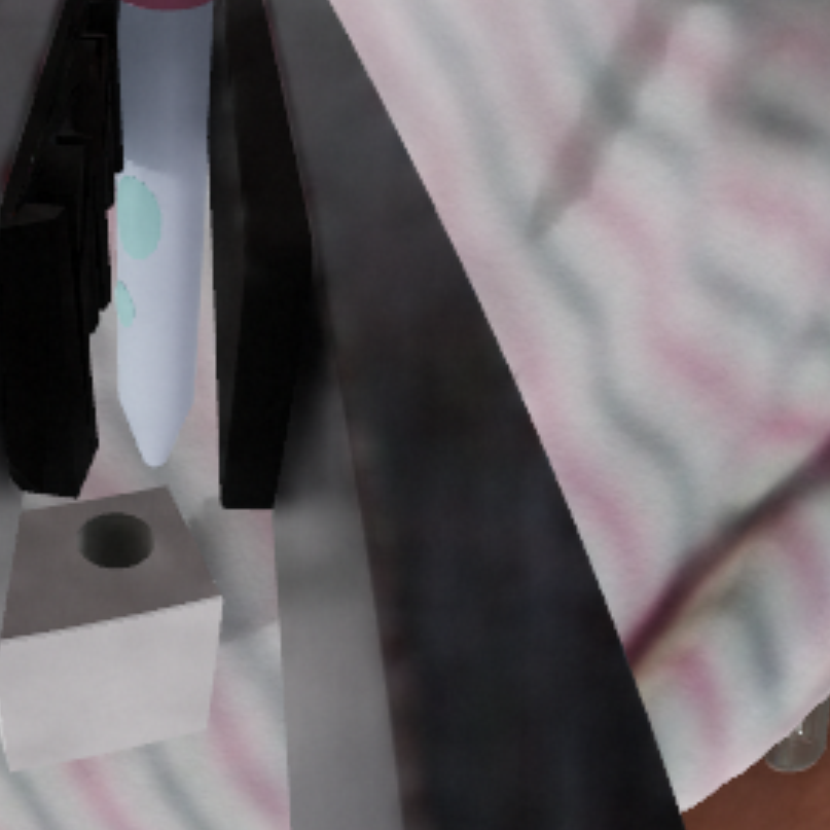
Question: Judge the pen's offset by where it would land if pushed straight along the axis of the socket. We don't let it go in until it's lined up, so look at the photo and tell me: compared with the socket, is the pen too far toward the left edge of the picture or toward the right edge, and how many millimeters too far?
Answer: Toward the right edge, 5 mm
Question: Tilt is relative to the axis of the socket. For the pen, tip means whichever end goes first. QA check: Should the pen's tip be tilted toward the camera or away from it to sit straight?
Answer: The tip should be tilted 9° toward the camera.
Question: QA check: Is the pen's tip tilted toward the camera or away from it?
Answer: The tip is tilted 9° away from the camera.
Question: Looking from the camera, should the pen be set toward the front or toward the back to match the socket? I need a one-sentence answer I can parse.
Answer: It should be set toward the back.
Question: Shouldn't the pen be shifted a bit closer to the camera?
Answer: No
